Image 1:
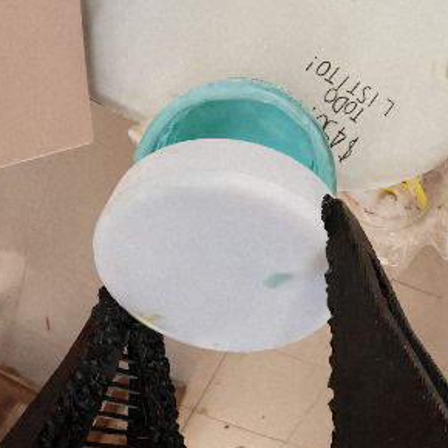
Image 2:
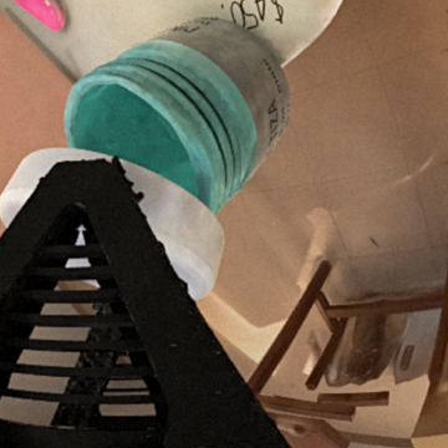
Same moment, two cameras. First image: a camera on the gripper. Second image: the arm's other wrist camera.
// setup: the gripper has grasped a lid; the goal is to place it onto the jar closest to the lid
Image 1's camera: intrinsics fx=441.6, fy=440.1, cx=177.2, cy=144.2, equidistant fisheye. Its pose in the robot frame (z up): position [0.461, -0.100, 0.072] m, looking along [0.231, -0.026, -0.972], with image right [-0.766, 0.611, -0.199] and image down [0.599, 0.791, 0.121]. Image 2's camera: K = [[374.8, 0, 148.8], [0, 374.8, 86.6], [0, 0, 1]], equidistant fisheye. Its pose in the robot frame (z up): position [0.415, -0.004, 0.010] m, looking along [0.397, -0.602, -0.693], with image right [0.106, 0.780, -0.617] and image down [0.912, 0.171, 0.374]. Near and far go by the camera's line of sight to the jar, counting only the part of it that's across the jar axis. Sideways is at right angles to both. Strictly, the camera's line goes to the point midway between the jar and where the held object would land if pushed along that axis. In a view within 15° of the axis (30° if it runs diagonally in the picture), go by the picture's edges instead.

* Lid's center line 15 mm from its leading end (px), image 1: x=216, y=280
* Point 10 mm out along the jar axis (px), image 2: x=107, y=179
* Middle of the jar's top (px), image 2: x=126, y=164
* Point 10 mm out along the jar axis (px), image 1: x=229, y=197
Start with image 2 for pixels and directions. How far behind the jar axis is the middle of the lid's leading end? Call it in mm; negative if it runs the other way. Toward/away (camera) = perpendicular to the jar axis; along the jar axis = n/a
-0.6
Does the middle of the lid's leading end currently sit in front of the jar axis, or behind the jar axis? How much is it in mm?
In front, 0.6 mm
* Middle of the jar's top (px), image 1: x=232, y=189
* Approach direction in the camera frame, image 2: [0.62, -0.37, 0.69]
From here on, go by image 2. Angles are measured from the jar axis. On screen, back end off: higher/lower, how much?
Lower, 25°
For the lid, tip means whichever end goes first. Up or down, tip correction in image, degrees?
Down 25°
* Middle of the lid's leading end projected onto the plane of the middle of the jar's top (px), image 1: x=230, y=224
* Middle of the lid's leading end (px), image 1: x=225, y=241
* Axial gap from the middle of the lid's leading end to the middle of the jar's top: 16.5 mm
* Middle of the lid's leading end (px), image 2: x=117, y=217
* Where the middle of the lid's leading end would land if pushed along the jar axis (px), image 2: x=149, y=189
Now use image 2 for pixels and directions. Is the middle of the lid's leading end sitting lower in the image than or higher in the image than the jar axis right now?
Lower
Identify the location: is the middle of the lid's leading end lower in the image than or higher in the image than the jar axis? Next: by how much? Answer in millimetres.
Lower, 11.7 mm
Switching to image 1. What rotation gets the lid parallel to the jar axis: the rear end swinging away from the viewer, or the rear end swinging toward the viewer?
Toward
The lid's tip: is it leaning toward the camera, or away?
toward
